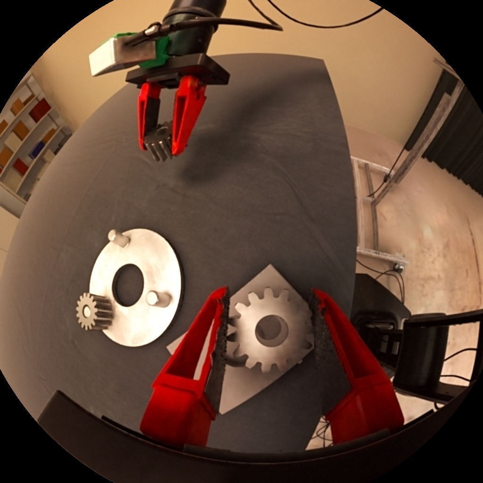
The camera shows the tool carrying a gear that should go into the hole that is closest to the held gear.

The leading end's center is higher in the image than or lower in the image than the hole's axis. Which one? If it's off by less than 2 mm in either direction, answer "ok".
Higher
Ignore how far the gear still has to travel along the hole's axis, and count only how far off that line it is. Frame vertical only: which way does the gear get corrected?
Toward the bottom
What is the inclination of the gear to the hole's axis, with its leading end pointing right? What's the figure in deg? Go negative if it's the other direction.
-1
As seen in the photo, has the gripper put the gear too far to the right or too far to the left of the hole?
It has put it too far to the right.
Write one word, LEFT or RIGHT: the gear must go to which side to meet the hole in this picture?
LEFT
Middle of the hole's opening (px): (237, 341)
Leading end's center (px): (268, 327)
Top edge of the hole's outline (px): (237, 315)
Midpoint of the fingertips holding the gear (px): (270, 299)
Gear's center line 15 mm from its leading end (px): (270, 329)
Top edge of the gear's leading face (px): (268, 293)
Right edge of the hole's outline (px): (265, 341)
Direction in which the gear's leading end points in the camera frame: [0.09, 0.39, 0.92]
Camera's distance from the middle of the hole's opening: 16.0 cm
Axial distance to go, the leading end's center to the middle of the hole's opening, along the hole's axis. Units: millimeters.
Can't tell exactly when looking along the axis: probably 32 to 49 mm. A side view would help.
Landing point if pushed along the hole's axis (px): (266, 324)
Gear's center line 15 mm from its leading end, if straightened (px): (269, 330)
